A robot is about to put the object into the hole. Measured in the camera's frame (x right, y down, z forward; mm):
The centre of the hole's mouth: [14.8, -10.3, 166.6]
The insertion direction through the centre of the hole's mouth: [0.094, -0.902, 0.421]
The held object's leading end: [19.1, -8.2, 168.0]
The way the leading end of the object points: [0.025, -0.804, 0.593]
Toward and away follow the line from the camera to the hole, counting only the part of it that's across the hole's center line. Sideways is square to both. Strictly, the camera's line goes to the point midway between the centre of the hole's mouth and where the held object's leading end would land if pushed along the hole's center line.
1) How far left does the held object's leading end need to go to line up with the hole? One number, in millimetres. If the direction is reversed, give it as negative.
4
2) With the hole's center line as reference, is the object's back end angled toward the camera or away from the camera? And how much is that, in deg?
11.2 deg toward
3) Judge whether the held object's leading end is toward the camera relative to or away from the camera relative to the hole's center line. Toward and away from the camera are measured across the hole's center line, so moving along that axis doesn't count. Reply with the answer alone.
Away
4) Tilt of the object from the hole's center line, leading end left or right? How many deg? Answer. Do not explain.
4.5 deg left
